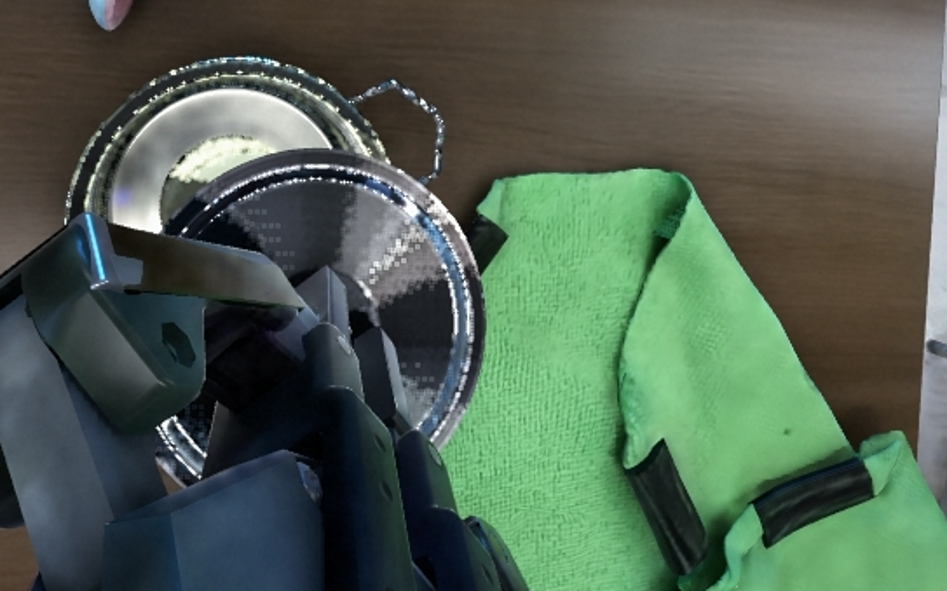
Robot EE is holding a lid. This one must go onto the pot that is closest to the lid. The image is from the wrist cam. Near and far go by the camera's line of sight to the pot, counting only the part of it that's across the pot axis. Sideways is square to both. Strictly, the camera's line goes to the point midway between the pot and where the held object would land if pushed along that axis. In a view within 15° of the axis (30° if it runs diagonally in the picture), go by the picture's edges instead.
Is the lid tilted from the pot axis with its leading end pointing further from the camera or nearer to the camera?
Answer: further
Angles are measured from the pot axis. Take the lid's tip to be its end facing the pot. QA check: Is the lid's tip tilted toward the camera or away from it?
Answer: The tip is tilted 3° away from the camera.
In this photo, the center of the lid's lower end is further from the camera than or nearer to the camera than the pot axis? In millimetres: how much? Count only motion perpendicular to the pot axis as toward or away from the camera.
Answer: further, 29.0 mm
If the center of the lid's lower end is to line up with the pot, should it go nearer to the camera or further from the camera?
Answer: nearer
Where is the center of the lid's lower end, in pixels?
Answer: (312, 331)
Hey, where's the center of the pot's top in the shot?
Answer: (240, 224)
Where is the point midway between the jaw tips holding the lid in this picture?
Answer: (329, 329)
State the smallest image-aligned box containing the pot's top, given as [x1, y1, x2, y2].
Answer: [62, 56, 400, 391]
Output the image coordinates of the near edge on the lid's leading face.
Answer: (230, 171)
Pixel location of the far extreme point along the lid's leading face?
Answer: (392, 486)
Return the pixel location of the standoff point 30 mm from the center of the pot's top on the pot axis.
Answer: (252, 250)
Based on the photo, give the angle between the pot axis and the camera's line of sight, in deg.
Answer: 14°
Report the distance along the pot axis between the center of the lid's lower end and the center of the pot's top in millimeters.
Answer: Unclear from nearly end-on: roughly 7 to 28 mm. A side view would settle it.
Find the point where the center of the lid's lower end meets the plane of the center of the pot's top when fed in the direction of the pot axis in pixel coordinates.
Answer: (295, 301)
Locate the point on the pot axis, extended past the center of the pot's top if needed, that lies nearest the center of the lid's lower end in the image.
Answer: (250, 245)
